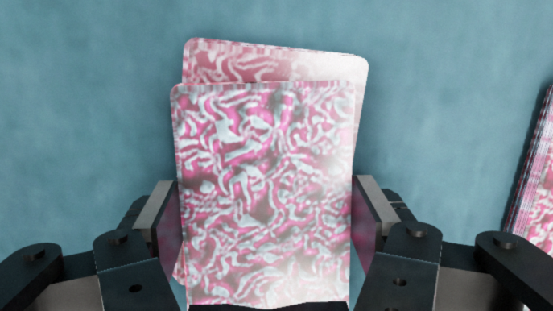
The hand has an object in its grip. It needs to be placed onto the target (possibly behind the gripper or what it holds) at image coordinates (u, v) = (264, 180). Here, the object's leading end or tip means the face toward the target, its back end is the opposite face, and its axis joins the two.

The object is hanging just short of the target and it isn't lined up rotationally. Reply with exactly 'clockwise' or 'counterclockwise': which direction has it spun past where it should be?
counterclockwise
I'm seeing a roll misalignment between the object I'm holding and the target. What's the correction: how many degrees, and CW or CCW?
6.6° CW
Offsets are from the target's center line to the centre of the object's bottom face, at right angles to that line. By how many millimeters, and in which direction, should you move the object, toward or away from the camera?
10.5 mm toward the camera
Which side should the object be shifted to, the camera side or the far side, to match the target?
The camera side, 10.5 mm.
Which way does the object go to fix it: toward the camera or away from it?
Toward the camera, 10.5 mm.
